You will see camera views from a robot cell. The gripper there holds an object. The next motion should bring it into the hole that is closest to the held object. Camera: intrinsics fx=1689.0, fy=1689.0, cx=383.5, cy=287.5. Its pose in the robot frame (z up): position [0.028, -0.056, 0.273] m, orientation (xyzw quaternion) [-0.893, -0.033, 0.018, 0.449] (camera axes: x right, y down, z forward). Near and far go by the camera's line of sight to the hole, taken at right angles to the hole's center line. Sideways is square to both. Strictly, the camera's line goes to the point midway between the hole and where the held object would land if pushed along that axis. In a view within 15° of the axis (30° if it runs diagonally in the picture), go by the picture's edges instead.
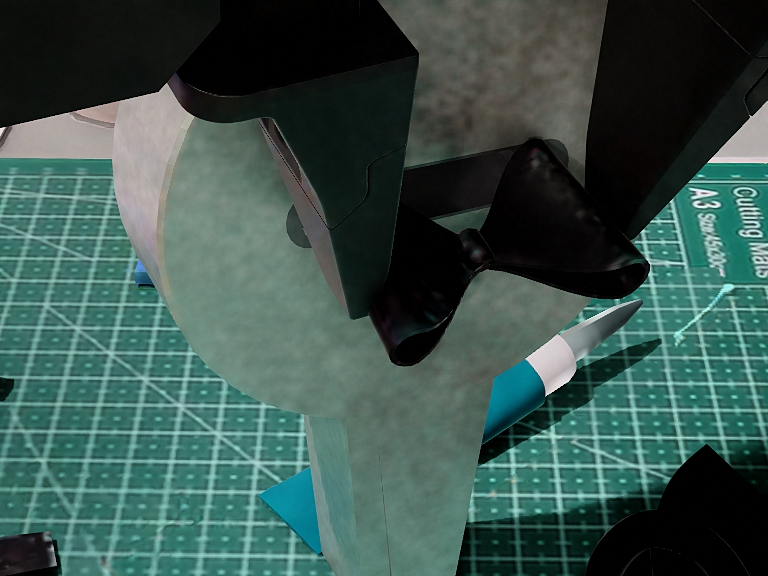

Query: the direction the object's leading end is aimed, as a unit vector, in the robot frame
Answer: [-0.47, 0.86, 0.21]

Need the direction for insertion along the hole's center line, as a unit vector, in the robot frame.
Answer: [-0.48, 0.88, 0.00]

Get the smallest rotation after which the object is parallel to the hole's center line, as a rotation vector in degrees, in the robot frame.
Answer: [-11, -6, 0]

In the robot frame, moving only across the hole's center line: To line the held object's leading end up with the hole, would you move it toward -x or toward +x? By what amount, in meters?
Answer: 0.000 m

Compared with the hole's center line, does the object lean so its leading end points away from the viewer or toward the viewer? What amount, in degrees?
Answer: Toward, 10°

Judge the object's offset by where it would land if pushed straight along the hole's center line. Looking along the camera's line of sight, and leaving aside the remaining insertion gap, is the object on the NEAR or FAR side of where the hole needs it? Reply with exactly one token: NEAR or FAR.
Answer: NEAR
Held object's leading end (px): [435, 175]
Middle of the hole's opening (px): [431, 190]
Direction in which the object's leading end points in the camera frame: [-0.41, -0.70, 0.59]
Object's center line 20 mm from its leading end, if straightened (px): [487, 236]
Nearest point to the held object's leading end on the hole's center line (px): [435, 194]
